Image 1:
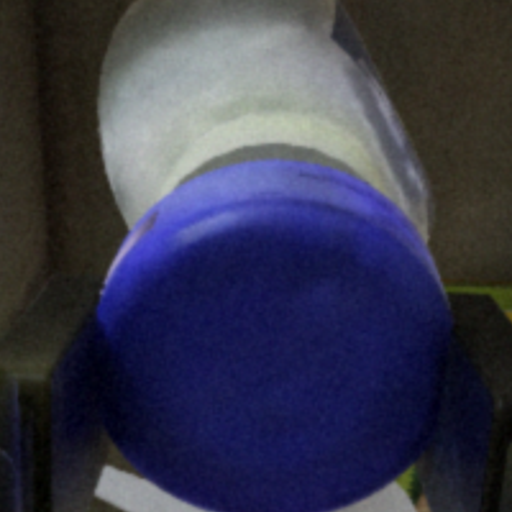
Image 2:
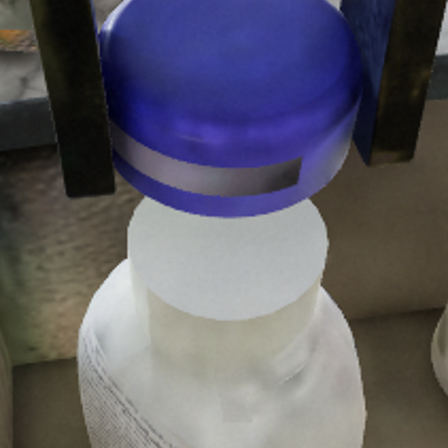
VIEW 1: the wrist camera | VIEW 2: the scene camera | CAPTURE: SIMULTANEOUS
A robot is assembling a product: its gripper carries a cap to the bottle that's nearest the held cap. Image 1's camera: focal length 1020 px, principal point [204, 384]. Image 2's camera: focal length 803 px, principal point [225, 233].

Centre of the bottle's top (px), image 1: [271, 267]
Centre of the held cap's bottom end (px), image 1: [271, 316]
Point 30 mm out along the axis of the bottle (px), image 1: [272, 366]
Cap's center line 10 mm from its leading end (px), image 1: [271, 355]
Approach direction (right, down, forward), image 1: [0.05, -0.49, 0.87]
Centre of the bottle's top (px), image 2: [227, 236]
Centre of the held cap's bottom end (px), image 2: [227, 125]
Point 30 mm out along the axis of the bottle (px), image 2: [234, 113]
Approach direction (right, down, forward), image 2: [-0.03, 0.62, 0.78]
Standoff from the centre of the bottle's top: 24 mm
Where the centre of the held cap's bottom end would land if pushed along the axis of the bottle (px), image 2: [222, 220]
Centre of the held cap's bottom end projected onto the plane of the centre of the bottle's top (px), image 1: [270, 243]
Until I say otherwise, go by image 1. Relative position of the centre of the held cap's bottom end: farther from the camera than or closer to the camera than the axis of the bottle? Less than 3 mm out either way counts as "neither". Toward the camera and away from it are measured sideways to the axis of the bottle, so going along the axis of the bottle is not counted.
Closer
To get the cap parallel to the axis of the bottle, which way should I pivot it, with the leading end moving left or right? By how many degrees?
0 deg
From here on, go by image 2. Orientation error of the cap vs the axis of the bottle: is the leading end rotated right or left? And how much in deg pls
0 deg
